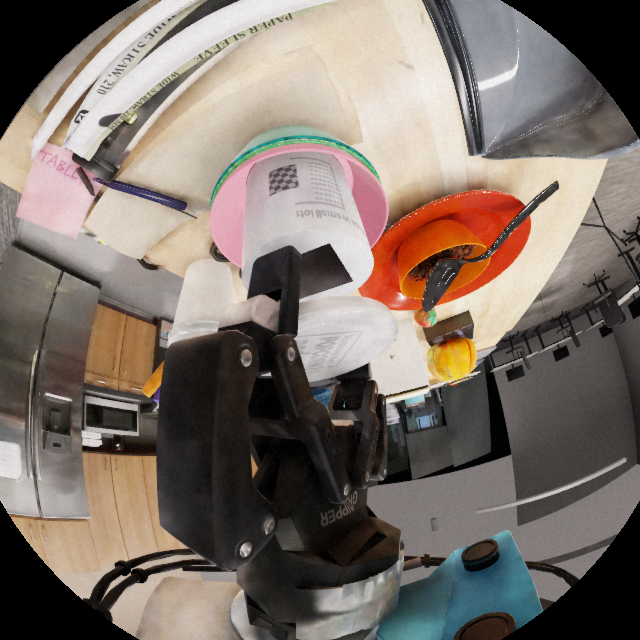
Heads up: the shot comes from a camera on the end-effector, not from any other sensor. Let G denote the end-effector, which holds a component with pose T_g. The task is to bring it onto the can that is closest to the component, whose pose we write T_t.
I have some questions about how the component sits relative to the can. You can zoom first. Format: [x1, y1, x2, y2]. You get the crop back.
[200, 150, 450, 400]
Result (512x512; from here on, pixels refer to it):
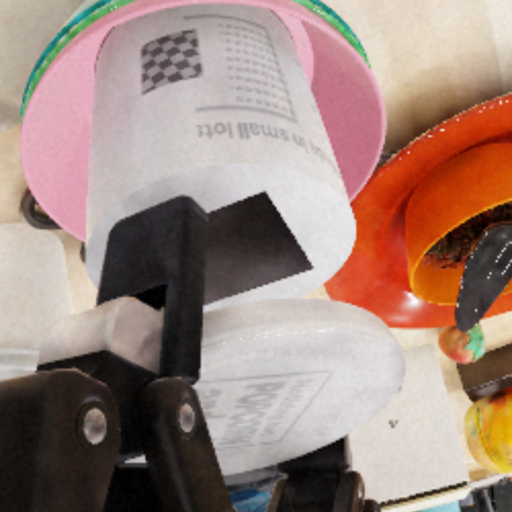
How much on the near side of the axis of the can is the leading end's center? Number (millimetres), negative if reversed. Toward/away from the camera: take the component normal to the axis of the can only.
-1
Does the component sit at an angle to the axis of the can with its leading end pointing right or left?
Left
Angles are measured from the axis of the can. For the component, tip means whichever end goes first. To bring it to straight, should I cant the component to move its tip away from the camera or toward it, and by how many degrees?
Tip toward the camera, 6°
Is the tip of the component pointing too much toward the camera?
No
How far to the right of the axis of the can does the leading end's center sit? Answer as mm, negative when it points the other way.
-1
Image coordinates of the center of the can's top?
(222, 260)
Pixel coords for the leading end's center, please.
(242, 395)
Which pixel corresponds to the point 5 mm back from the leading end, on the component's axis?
(247, 414)
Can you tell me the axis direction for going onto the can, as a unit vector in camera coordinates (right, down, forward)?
[-0.16, -0.90, 0.40]
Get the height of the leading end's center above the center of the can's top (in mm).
39 mm
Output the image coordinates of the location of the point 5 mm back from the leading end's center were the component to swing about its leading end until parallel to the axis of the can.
(245, 415)
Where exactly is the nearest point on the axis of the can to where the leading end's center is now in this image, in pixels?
(244, 393)
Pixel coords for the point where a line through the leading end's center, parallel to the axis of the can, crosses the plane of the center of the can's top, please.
(221, 263)
